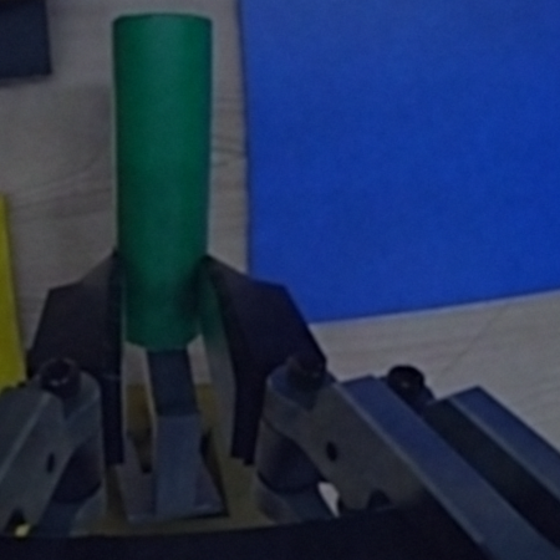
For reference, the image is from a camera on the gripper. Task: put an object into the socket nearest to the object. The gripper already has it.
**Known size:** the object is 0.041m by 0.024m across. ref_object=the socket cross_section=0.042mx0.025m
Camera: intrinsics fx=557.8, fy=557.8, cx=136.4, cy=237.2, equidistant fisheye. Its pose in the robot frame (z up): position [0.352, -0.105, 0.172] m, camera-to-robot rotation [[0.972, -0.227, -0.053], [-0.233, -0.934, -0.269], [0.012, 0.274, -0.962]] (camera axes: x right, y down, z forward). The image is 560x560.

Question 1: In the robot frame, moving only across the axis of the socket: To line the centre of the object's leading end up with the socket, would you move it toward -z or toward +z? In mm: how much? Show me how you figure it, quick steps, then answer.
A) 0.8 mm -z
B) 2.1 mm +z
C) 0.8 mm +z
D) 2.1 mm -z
Move to the right ≈ 5.1 mm, along [0.97, -0.23, 0.08]
Move further from the camera ≈ 2.5 mm, along [0.08, -0.02, -1.00]
z: 5.1 × 0.08 + 2.5 × -1.0 = -2.1 mm
So: D
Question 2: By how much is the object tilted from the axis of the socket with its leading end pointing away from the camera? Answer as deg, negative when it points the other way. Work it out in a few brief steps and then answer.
If it were straight, the object would be seen about 50° from end-on
It's seen about 48° from end-on
Its back end leans 50 - 48 = 2° nearer to the camera, so its leading end points further from the camera
So: 2
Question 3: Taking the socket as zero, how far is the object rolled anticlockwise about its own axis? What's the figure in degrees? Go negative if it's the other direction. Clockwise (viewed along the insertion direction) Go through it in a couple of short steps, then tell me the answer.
Across its leading end, its midline runs from [114, 473] to [199, 461]
Matched to the socket, that would run from [114, 468] to [200, 466]
So it's rolled about 10° anticlockwise
So: 10
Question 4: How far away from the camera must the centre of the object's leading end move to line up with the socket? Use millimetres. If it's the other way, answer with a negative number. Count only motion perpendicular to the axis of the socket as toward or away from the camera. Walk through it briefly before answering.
Leading end at [157, 467], socket at [175, 468]
Gap along the axis ≈ 2.2 mm
Pushed straight in, it lands at [157, 473]
Its miss has a component of 5.6 px nearer to the camera
Scale that way ≈ 2.23 px/mm
Offset = 5.6 / 2.23 = 2.5 mm
So: 2.5
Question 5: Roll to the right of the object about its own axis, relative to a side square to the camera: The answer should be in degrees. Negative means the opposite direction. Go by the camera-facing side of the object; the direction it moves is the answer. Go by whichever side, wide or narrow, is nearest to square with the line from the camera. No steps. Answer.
13
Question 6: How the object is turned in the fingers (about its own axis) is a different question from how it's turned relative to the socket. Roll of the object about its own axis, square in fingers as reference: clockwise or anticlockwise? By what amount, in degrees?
10° anticlockwise
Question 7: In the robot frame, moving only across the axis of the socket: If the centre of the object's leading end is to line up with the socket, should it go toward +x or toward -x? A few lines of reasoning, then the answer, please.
Move to the right ≈ 5.1 mm, along [0.97, -0.23, 0.08]
Move further from the camera ≈ 2.5 mm, along [0.08, -0.02, -1.00]
x: 5.1 × 0.97 + 2.5 × 0.08 = 5.1 mm
So: +x
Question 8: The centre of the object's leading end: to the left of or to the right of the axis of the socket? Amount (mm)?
5.1 mm left
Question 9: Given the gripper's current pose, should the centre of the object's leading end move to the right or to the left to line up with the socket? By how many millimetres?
5.1 mm right
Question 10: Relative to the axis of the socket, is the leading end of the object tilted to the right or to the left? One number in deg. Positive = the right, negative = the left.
0
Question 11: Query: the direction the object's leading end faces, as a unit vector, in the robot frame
[-0.23, -0.97, -0.04]
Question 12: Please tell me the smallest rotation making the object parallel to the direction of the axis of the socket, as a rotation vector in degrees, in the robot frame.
[-2, 0, 0]
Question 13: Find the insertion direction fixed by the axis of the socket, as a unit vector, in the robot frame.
[-0.24, -0.97, 0.00]
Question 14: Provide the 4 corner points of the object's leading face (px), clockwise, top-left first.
[104, 429], [181, 420], [221, 511], [127, 526]
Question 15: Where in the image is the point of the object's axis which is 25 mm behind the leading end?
[159, 394]
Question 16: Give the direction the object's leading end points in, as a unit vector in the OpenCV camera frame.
[0.00, 0.95, 0.31]
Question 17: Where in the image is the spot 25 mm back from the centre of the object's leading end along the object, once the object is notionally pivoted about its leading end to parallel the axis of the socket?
[159, 392]
